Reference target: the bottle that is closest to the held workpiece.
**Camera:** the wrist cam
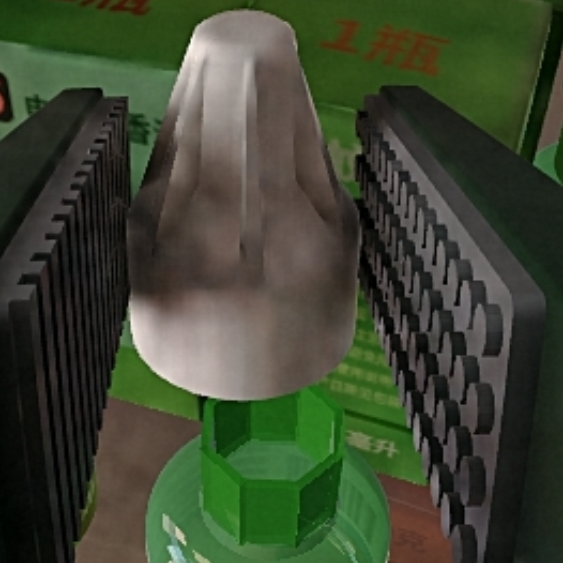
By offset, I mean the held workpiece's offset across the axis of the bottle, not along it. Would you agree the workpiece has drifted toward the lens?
Yes
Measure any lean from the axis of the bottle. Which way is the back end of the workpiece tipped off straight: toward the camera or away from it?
The back end is tipped away from the camera.
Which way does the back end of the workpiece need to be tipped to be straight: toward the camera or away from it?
The back end needs to be tipped toward the camera.
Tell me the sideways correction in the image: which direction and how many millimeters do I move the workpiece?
Right, 4.3 mm
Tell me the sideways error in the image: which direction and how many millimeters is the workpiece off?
Left, 4.3 mm
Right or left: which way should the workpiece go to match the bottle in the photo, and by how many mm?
Right, 4.3 mm
